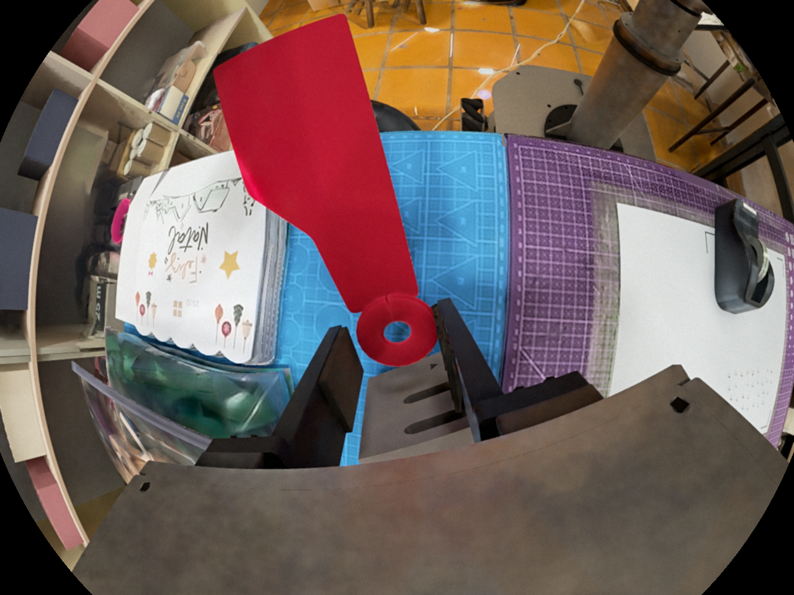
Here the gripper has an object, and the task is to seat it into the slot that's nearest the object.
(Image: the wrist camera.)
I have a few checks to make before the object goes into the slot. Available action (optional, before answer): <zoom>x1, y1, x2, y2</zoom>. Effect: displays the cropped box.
<zoom>150, 50, 640, 540</zoom>
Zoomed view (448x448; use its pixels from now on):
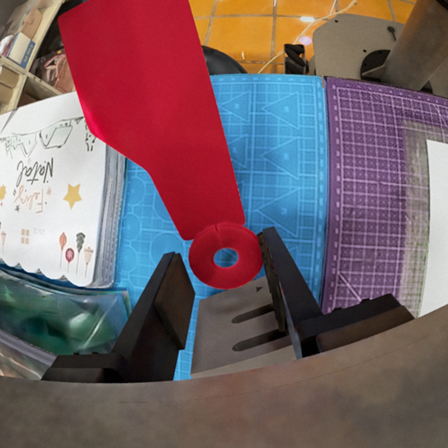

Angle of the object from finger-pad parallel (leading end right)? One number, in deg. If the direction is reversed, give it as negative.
9

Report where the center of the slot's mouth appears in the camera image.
[262, 310]

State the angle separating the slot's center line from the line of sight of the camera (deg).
50°

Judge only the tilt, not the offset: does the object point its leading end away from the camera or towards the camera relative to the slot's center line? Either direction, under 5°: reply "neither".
Towards

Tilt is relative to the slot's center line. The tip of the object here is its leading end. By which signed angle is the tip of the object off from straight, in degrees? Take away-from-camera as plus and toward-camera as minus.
-6°

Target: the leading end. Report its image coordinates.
[240, 286]

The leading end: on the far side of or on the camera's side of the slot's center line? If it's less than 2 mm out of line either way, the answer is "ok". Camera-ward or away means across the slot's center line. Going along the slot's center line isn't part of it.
Camera's side

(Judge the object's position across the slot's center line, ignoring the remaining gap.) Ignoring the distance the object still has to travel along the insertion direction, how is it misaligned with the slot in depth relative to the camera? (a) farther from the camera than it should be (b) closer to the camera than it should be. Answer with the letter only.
b

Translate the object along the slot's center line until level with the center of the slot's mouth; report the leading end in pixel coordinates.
[256, 317]

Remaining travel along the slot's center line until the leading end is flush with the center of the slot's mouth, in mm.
24.3 mm

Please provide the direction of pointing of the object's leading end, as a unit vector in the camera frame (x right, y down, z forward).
[0.41, 0.88, 0.24]

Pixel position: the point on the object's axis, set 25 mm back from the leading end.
[221, 247]

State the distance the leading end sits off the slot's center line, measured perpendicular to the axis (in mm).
5.5 mm
